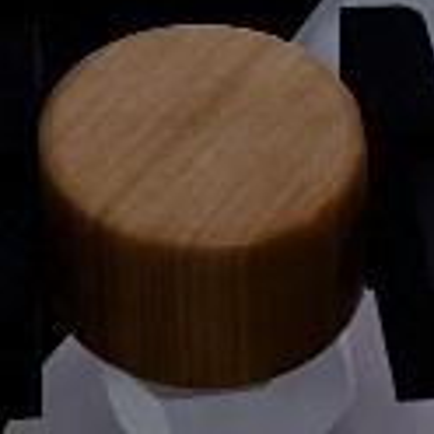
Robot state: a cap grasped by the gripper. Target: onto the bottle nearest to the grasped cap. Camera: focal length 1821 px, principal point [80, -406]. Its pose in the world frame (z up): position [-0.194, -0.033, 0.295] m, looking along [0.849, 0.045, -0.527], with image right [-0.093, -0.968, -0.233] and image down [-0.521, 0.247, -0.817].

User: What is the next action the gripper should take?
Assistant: Swing the cap's rear end 11.8° left and 6.3° closer to the camera, pivoting on its lower end. Then slide it straight on.
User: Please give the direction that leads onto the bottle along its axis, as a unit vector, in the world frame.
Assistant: [0.00, 0.00, -1.00]
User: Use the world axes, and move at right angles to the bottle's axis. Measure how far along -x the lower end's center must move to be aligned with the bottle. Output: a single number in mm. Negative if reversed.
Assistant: 0
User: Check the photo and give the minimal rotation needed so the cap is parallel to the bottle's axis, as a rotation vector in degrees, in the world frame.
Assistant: [-11, -7, 0]
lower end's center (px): [204, 263]
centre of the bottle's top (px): [208, 284]
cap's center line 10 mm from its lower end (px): [201, 179]
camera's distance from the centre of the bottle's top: 18.4 cm
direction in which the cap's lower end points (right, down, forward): [0.05, 0.91, 0.41]
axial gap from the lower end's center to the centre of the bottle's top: 3 mm
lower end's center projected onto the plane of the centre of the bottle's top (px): [211, 285]
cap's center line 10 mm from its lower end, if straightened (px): [182, 193]
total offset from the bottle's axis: 0 mm
